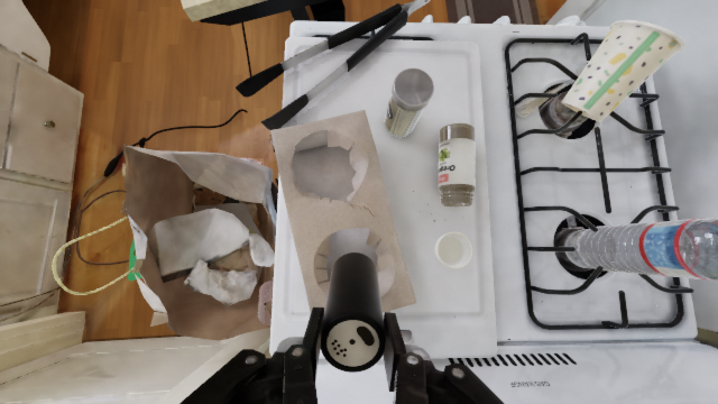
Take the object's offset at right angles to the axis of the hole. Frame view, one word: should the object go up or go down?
up

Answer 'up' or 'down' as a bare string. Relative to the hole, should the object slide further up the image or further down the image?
up

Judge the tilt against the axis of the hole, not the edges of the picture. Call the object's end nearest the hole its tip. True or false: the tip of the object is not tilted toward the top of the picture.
False

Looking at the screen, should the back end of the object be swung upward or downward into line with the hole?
upward
